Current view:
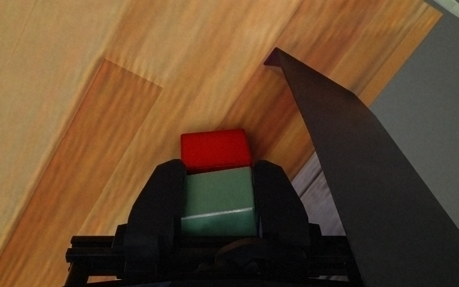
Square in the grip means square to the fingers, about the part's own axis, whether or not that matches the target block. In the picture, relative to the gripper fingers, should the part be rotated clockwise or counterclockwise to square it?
It should be rotated clockwise.

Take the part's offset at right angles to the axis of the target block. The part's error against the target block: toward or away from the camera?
Toward

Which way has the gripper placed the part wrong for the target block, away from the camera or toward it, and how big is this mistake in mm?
Toward the camera, 4 mm.

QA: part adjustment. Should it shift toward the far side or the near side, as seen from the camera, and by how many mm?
Far side, 4 mm

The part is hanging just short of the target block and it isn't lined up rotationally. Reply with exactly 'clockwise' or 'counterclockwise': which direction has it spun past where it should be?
counterclockwise

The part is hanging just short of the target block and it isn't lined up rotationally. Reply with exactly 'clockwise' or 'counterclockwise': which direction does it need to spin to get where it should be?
clockwise

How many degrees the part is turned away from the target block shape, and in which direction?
6° counterclockwise

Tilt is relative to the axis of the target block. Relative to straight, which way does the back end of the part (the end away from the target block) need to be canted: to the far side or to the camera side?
Far side

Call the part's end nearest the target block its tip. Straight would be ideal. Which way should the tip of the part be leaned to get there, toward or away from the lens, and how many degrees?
Toward the lens, 3°

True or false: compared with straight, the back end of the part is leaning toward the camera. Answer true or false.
true

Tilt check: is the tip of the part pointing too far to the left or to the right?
right

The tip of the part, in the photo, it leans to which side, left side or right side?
right

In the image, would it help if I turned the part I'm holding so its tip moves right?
No
